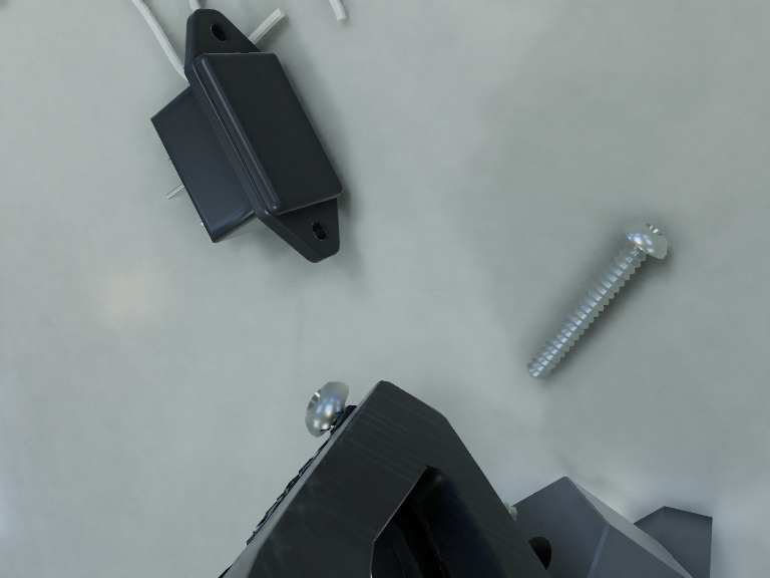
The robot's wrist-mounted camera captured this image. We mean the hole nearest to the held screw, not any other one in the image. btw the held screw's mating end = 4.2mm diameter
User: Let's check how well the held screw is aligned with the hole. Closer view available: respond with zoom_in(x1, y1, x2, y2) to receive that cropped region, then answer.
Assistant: zoom_in(470, 398, 650, 578)
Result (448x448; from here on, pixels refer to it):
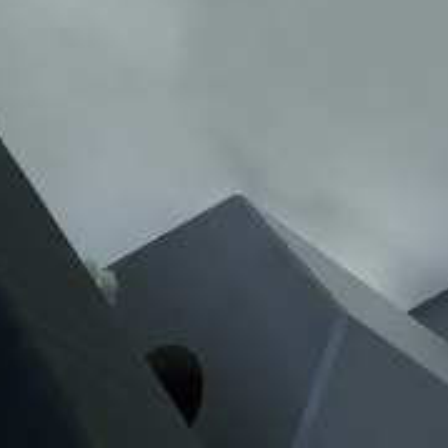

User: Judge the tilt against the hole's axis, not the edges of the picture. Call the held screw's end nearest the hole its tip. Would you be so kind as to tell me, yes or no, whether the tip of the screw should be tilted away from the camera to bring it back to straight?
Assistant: Yes

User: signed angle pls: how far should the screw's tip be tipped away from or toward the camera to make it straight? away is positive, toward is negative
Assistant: +5°

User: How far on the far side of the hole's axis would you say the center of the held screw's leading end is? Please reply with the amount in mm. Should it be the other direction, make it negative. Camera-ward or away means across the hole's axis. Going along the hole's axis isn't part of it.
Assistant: -3.5
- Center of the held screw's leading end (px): [106, 312]
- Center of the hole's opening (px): [155, 404]
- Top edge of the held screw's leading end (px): [124, 279]
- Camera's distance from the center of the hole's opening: 12.8 cm
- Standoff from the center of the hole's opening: 8.6 mm
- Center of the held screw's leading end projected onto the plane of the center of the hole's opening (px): [212, 383]
